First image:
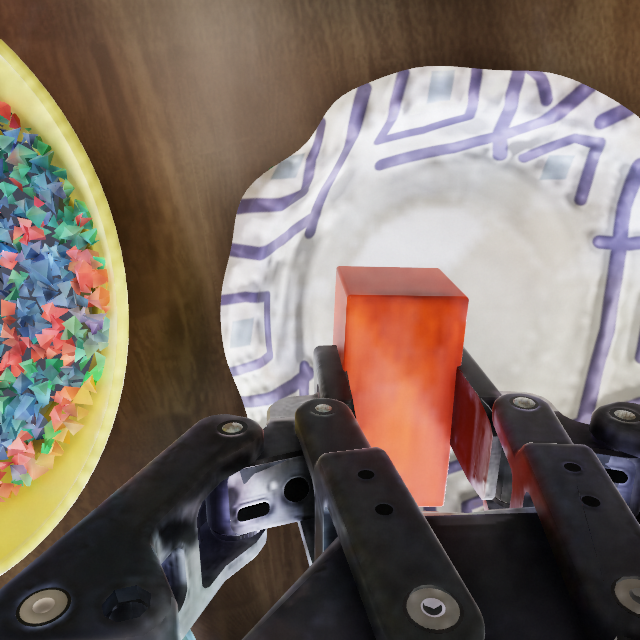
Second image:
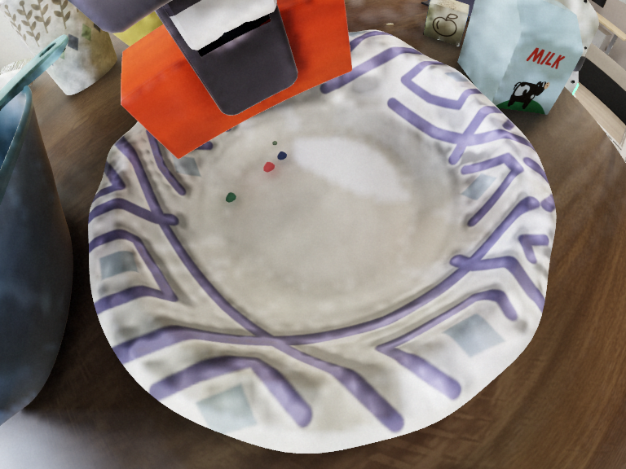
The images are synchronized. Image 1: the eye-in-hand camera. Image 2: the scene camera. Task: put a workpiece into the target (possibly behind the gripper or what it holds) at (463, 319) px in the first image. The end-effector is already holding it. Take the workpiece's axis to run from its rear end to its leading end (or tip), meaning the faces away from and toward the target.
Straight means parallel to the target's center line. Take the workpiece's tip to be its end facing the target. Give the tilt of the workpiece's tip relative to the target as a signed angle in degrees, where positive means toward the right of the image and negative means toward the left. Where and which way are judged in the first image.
-5°

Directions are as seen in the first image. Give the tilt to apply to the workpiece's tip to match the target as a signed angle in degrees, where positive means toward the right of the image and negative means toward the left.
+5°

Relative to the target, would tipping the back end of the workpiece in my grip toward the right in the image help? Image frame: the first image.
No

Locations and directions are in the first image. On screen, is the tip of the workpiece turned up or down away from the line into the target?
up

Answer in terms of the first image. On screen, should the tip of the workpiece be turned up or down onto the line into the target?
down

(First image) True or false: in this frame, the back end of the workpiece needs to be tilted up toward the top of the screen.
True

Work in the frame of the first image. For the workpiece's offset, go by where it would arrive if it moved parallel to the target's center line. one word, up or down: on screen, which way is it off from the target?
down

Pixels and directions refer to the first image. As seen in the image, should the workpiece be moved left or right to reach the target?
Right
